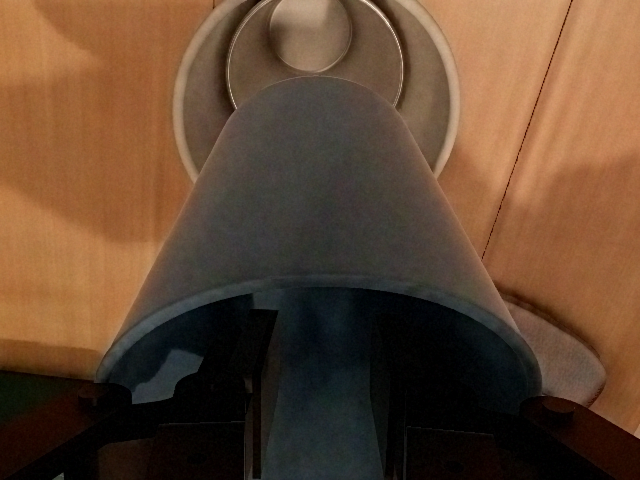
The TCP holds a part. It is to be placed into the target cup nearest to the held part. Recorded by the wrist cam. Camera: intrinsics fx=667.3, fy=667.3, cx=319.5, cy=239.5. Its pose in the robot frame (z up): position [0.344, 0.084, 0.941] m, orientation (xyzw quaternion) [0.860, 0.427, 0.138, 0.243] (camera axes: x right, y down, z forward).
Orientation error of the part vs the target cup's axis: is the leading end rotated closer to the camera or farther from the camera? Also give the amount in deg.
14 degrees closer
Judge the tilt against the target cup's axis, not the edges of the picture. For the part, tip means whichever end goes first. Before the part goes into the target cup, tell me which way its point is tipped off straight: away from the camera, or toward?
Toward
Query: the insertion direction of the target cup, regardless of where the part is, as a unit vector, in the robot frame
[0.00, 0.00, -1.00]
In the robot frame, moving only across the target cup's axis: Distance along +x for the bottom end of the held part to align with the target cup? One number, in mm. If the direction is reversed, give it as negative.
5
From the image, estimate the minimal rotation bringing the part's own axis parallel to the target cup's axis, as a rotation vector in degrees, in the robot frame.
[-9, -10, 0]
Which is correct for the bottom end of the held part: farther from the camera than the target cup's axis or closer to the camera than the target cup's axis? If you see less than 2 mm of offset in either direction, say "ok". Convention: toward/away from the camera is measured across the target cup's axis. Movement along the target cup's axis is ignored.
Closer
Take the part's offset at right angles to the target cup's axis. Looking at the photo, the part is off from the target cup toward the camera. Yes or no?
Yes
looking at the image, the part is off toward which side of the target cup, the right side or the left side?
the left side
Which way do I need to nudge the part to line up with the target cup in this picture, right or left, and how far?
Right, 1 mm
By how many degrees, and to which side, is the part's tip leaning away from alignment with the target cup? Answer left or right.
2 degrees, right
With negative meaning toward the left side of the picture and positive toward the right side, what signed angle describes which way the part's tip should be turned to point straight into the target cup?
-2°
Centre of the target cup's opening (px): [317, 123]
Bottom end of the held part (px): [315, 153]
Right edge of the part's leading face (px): [409, 149]
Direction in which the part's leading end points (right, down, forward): [-0.01, -0.72, 0.69]
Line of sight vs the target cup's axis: 23 degrees
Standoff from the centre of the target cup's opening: 33 mm
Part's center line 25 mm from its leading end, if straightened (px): [317, 198]
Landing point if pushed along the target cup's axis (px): [312, 109]
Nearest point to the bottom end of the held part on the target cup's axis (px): [320, 170]
